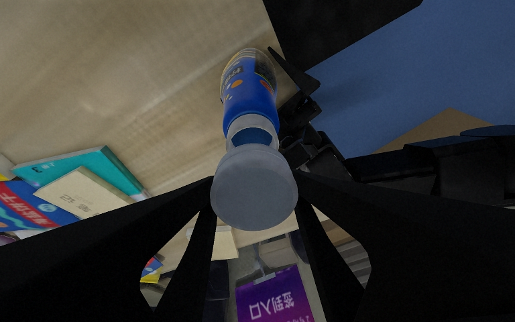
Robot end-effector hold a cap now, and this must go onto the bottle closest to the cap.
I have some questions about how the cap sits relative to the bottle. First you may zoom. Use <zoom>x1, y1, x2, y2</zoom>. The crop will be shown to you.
<zoom>180, 70, 330, 220</zoom>
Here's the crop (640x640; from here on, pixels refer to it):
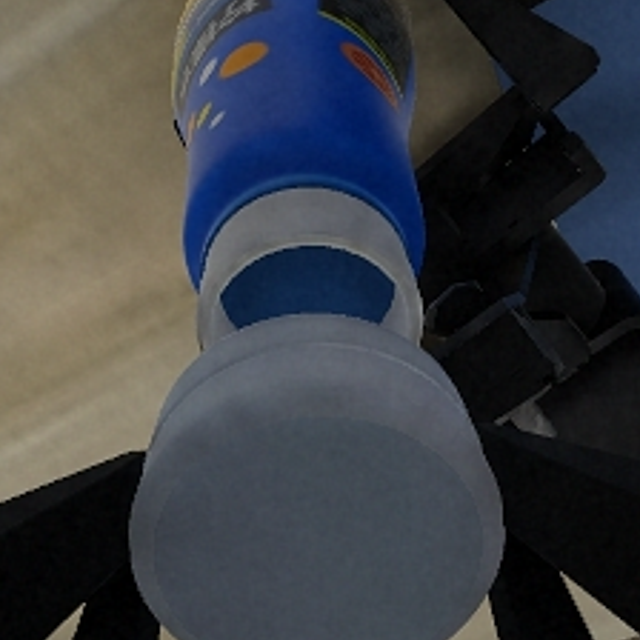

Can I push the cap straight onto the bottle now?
No. Swing the cap's rear end 11 deg away from the camera, pivoting on its leading end. Move the cap 3.2 mm towards the camera. Then push it straight on.

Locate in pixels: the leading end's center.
(313, 458)

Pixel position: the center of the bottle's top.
(310, 334)

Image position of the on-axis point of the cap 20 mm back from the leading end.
(319, 559)

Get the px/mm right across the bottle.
6.5

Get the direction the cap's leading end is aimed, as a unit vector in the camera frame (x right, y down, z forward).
[-0.05, -0.45, 0.89]

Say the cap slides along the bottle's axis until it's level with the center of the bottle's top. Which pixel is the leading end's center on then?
(307, 352)
